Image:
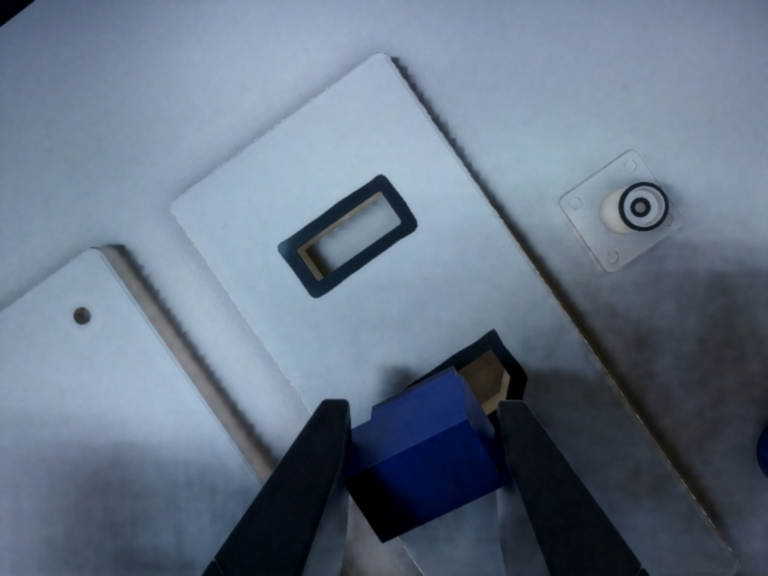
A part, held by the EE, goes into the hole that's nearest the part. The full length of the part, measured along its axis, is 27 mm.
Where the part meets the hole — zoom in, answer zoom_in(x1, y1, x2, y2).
zoom_in(310, 250, 610, 550)
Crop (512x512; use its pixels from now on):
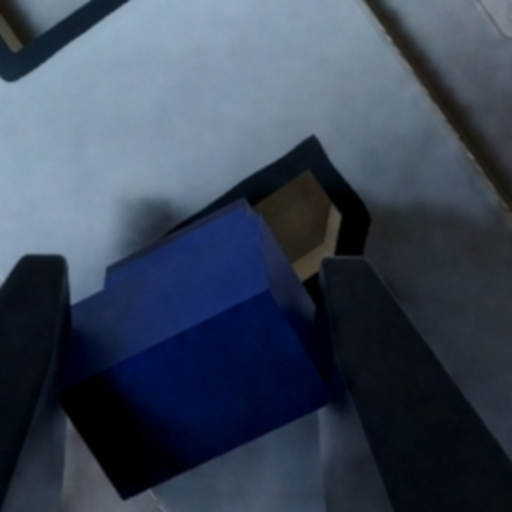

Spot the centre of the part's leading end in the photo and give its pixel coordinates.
x=192, y=262

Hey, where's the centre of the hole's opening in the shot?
x=264, y=253

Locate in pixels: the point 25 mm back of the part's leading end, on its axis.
x=193, y=387

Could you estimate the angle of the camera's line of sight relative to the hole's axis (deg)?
11 degrees

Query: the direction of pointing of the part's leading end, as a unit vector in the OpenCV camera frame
[0.05, -0.28, 0.96]

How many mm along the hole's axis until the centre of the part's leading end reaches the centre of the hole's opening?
Can't tell exactly when looking along the axis: probably 0 to 11 mm. A look from the side would help.

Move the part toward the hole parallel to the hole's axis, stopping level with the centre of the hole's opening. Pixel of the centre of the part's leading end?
x=193, y=254

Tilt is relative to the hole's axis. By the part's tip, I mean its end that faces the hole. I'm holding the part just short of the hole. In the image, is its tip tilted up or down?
Up

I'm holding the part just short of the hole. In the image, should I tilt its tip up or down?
Down

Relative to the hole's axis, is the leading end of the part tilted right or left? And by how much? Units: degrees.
Left, 1 degree
